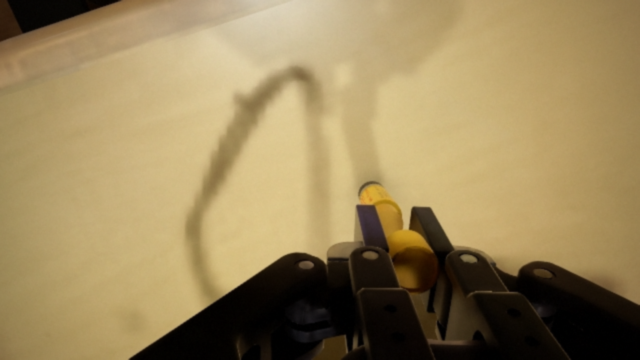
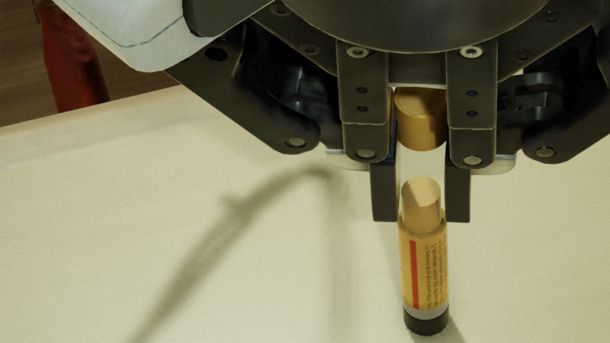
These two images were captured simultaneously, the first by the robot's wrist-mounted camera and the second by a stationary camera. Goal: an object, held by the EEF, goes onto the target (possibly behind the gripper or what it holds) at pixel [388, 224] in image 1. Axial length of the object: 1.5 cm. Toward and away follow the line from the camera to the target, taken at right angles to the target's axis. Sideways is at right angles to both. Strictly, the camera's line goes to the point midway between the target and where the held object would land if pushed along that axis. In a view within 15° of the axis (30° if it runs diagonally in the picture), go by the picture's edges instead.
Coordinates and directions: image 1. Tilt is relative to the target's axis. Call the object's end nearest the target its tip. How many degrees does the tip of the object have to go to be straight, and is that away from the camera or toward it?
4°, away from the camera
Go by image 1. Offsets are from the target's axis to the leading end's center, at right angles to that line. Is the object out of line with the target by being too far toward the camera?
No
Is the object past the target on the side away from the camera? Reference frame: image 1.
Yes
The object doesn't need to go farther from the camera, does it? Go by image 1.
No, it doesn't.
